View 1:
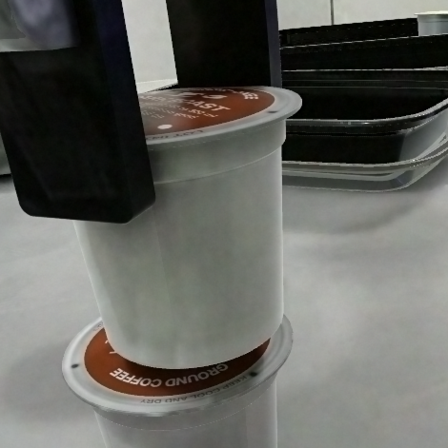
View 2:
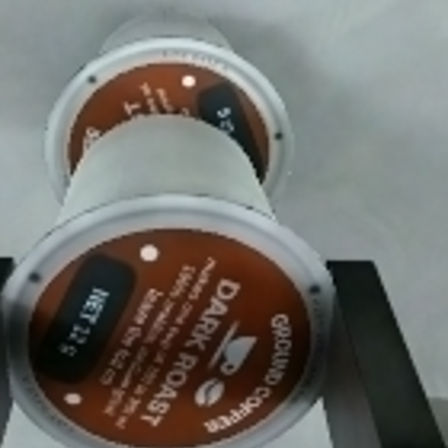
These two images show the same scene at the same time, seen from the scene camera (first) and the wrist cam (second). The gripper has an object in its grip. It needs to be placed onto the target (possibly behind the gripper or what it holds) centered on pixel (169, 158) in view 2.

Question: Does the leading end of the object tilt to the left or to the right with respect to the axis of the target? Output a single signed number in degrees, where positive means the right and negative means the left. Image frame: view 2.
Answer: 0

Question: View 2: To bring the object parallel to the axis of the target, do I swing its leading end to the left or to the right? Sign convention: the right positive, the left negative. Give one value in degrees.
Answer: 0

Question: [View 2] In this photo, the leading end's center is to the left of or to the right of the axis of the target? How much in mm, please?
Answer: left, 1.3 mm

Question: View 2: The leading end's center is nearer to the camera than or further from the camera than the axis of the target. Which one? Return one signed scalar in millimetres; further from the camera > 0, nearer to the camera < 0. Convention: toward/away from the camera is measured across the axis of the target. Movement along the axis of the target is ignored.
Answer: 6.1

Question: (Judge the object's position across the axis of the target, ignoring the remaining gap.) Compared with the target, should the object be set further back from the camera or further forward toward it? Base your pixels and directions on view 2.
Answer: Further forward
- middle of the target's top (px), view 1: [177, 337]
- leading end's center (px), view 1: [196, 322]
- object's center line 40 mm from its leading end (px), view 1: [168, 135]
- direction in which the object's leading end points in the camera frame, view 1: [0.10, 0.91, 0.40]
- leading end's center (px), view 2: [164, 197]
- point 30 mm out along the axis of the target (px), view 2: [172, 239]
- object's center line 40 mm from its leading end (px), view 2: [169, 326]
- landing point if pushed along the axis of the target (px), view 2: [164, 185]
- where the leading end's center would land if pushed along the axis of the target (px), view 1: [199, 343]
